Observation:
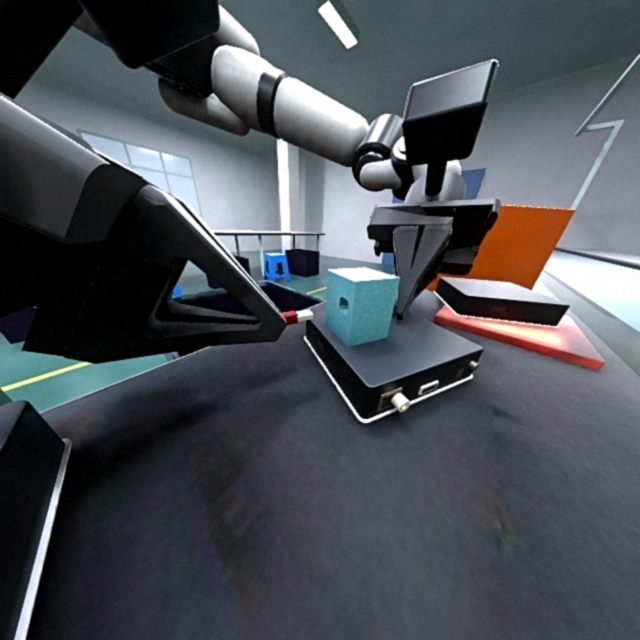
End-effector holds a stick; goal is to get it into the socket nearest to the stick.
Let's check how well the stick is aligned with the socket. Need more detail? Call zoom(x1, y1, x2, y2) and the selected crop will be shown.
zoom(270, 260, 370, 360)
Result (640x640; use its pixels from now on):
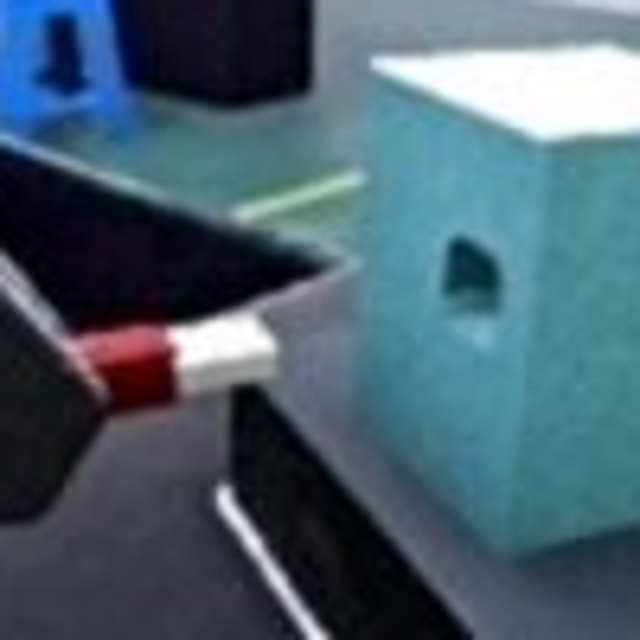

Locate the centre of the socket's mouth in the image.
(471, 292)

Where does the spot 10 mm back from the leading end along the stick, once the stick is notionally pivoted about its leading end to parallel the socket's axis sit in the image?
(172, 360)

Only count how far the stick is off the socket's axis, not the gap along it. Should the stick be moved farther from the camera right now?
No

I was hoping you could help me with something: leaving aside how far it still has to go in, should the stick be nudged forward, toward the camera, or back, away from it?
forward

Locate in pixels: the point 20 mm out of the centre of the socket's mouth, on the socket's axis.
(302, 316)

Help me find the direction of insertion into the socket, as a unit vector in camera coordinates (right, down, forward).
[0.91, -0.15, 0.38]

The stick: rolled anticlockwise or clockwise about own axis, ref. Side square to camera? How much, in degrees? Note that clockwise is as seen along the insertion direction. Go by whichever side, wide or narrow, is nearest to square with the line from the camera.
Hard to tell from this view: somewhere between 41 degrees clockwise and 2 degrees clockwise. I'd look again from closer, or from another side.

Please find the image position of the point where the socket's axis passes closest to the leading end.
(271, 320)

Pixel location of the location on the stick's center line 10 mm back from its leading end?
(171, 363)

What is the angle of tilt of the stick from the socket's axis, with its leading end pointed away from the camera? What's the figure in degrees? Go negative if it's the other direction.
-3

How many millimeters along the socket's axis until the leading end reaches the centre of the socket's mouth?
23 mm

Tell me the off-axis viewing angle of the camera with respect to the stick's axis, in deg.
73 degrees

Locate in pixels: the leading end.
(264, 346)

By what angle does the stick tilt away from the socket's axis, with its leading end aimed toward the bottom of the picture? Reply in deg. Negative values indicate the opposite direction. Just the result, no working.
-2

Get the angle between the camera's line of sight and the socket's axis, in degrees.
60 degrees

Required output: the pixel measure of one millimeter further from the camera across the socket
4.7
